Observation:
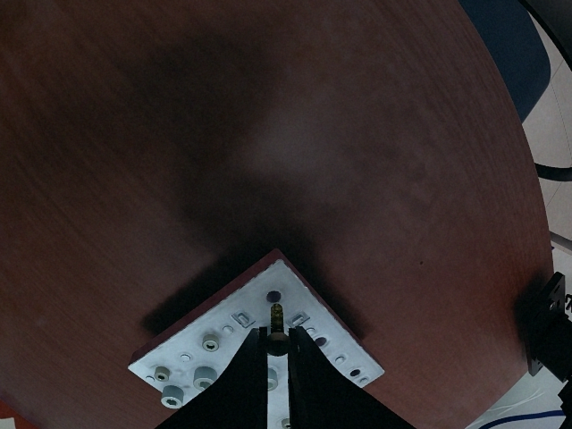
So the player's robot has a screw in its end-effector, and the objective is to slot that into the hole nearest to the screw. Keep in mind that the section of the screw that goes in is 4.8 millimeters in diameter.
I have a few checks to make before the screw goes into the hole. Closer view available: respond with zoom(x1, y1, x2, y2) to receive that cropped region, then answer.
zoom(240, 240, 350, 350)
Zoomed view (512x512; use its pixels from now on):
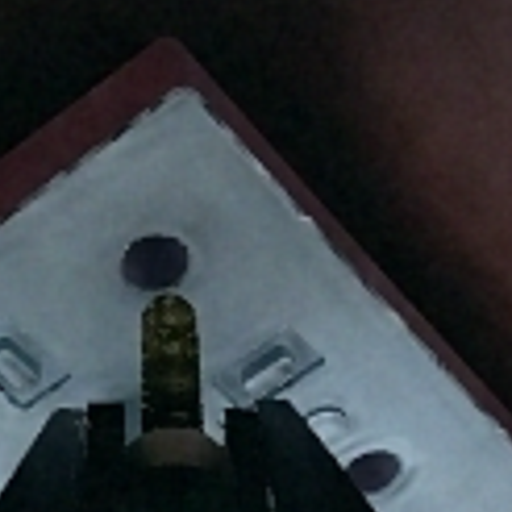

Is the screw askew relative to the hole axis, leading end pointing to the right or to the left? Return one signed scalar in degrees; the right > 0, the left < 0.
+6

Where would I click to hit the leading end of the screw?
[168, 309]

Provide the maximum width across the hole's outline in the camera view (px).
68 px

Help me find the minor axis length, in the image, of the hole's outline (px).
55 px

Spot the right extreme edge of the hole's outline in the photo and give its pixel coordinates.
[189, 258]

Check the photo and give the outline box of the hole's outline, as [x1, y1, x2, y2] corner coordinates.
[121, 236, 189, 292]

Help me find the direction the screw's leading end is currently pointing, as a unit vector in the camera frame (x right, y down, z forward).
[-0.05, -0.30, 0.95]

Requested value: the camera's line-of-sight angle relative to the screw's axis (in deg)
36°

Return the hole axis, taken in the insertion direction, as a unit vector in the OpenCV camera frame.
[-0.15, -0.29, 0.94]

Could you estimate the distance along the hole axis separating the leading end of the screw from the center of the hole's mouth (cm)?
1.12 cm

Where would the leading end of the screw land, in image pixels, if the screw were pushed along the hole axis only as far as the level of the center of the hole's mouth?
[153, 242]
